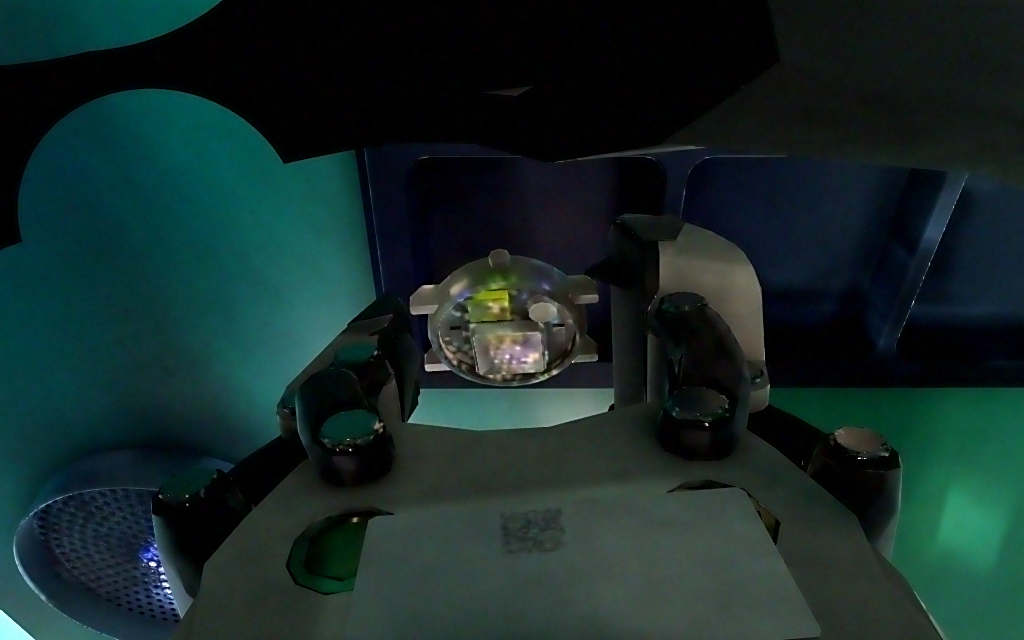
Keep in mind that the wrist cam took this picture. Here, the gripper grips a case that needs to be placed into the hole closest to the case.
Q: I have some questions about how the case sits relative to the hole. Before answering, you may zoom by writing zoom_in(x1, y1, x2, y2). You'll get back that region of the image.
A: zoom_in(230, 10, 780, 560)
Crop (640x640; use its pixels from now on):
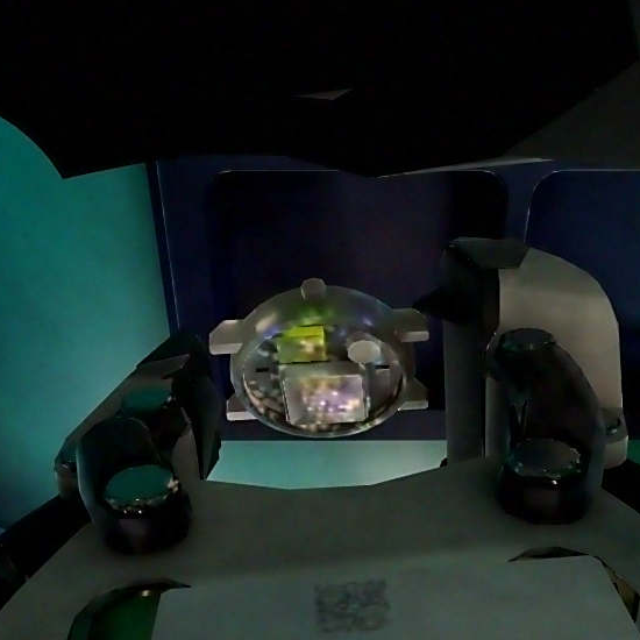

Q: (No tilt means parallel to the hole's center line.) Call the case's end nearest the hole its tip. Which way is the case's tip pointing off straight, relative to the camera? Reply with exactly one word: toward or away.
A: toward

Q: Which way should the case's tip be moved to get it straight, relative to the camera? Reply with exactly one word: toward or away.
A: away

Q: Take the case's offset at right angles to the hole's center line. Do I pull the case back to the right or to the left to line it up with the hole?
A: right

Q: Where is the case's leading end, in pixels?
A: (322, 347)

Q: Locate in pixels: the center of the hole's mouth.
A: (353, 302)

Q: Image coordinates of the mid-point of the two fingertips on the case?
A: (321, 363)

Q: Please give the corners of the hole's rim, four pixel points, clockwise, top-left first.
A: (202, 170), (510, 170), (476, 408), (226, 408)

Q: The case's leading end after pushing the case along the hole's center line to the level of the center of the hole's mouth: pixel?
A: (322, 301)

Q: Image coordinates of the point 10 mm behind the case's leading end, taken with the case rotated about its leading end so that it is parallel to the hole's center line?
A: (322, 377)
